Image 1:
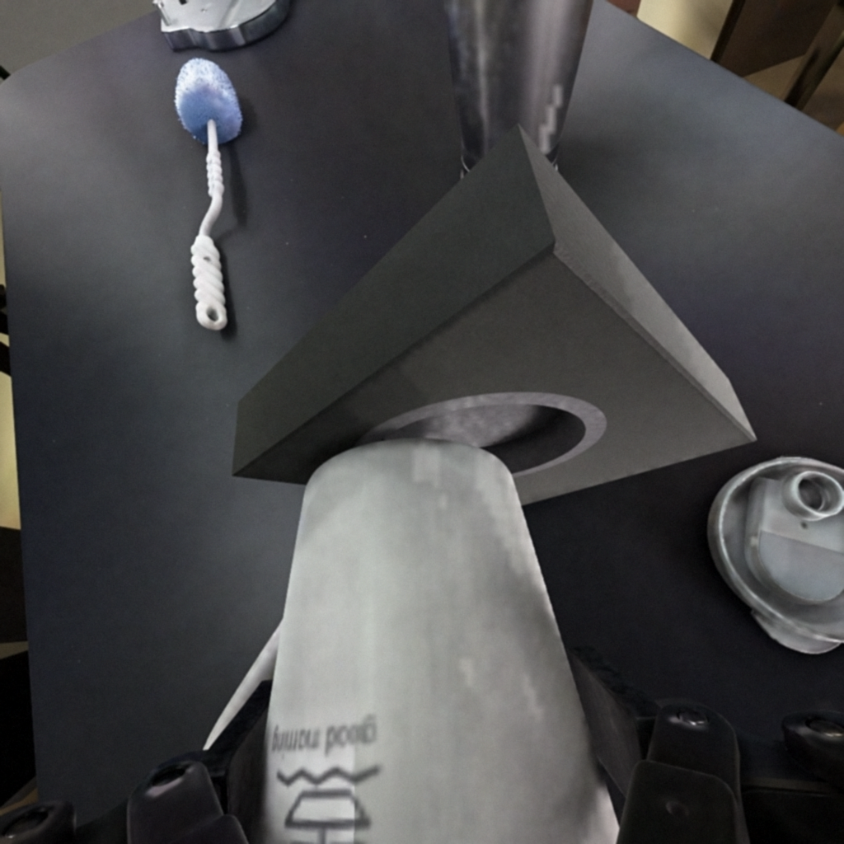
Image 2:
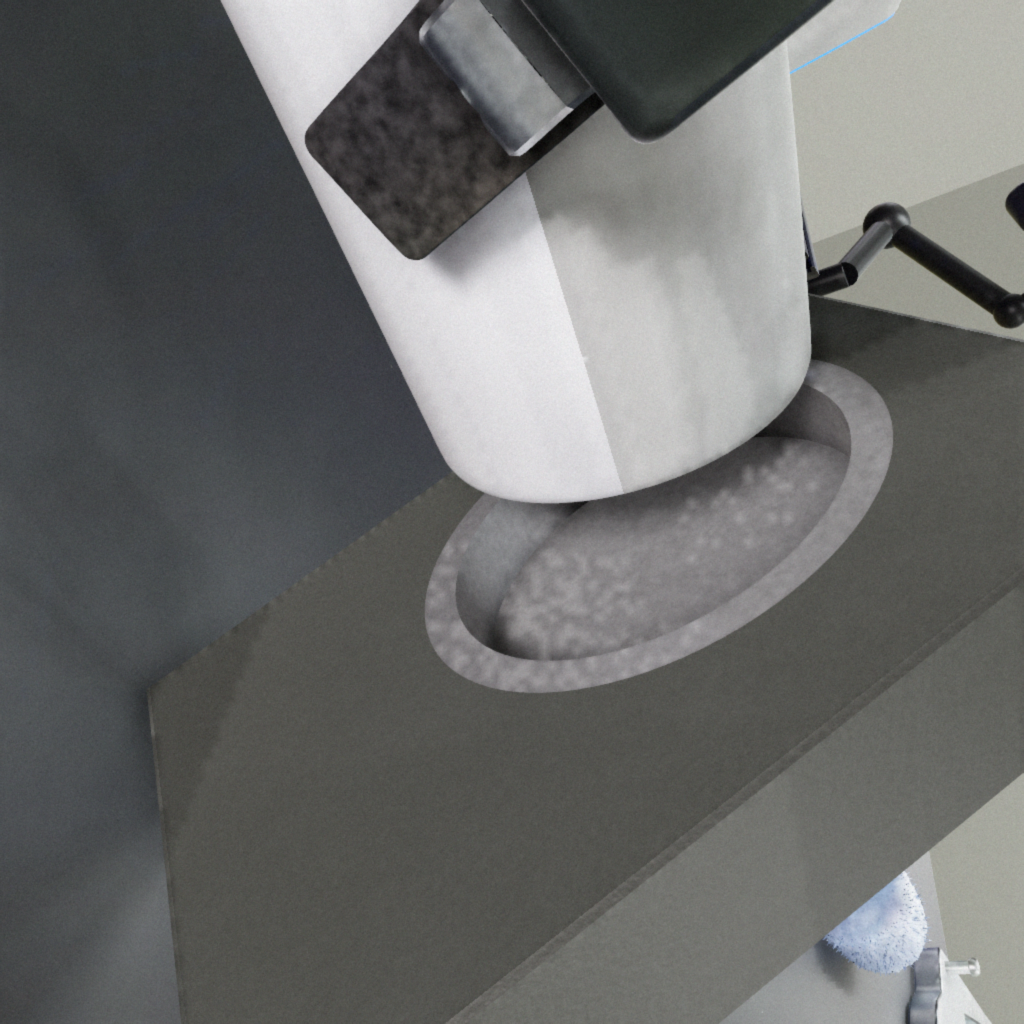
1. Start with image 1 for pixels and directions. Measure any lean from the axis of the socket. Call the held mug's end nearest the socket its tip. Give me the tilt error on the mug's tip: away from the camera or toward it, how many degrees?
Away from the camera, 11°
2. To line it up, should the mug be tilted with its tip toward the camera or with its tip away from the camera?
Tilt it 11° with its tip toward the camera.
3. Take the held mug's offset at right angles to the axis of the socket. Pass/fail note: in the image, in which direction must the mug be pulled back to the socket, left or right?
Right
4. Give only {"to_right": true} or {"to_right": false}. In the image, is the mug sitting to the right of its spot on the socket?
{"to_right": false}
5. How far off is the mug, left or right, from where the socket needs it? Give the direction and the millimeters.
24.7 mm left
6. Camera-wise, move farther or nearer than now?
Nearer
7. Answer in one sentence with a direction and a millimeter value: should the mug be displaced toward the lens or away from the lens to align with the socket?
It should be displaced 4.6 mm toward the lens.
